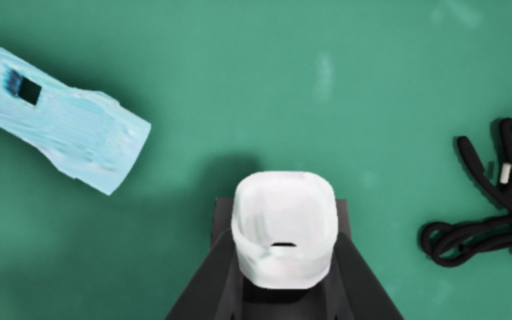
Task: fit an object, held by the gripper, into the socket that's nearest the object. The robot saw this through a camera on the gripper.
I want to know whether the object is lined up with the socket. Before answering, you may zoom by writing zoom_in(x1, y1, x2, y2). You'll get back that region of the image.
zoom_in(160, 130, 350, 320)
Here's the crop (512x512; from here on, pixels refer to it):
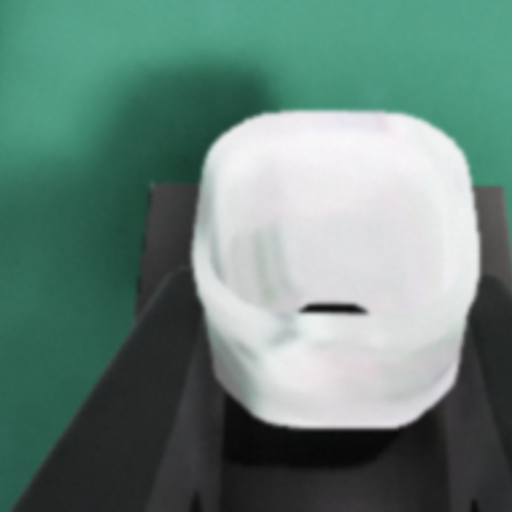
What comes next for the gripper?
Swing the object's tail end 10° closer to the camera, pivoting on its leading end. Shift the object 3.3 mm left and 2.9 mm farther from the camera. Then slide it straight in.
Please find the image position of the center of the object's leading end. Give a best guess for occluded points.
(333, 337)
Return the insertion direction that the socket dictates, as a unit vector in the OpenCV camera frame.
[0.05, 0.61, 0.79]
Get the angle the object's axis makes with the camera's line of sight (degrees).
33
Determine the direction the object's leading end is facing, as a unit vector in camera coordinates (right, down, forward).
[0.05, 0.73, 0.68]
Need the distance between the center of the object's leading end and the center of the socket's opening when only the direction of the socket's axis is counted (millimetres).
10.9
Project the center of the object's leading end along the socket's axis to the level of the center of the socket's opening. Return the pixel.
(333, 385)
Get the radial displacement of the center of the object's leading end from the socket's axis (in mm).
4.4
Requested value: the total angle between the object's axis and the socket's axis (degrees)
10
